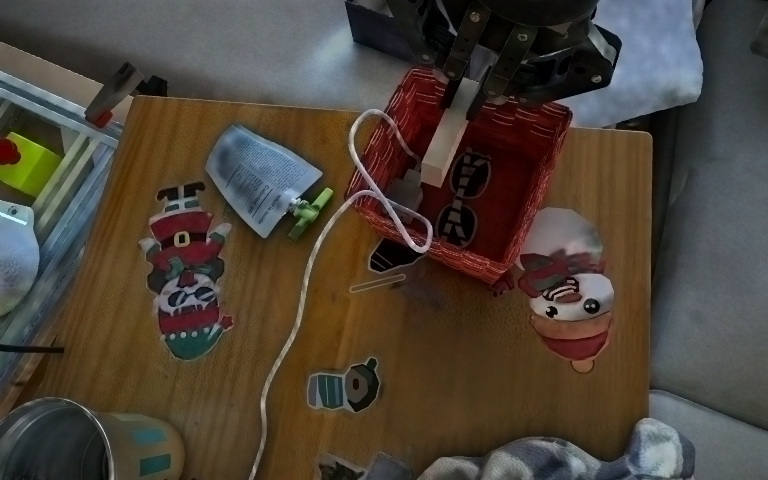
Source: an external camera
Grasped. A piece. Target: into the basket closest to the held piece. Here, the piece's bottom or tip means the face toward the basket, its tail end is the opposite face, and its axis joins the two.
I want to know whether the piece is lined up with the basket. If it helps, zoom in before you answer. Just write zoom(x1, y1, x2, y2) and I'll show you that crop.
zoom(240, 0, 640, 400)
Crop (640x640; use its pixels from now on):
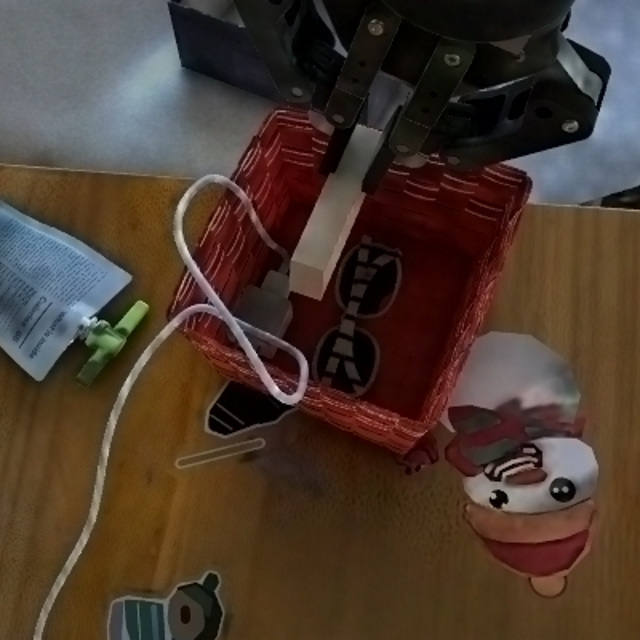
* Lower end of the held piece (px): [334, 226]
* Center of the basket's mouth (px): [347, 256]
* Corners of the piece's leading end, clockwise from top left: [347, 157], [377, 167], [320, 301], [288, 290]
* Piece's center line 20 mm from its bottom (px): [338, 200]
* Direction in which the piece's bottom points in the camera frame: [0.04, 0.39, 0.92]
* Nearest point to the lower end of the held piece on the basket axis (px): [347, 240]
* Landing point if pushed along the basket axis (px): [334, 243]

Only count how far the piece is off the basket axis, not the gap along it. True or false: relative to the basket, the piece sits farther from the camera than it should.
True

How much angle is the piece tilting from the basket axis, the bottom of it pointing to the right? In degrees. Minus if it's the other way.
-5

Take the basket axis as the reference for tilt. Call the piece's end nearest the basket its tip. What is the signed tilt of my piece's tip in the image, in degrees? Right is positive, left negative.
-5°

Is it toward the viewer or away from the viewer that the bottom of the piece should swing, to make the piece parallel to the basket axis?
Away

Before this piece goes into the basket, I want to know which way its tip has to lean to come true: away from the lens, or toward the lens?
Away from the lens
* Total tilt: 8°
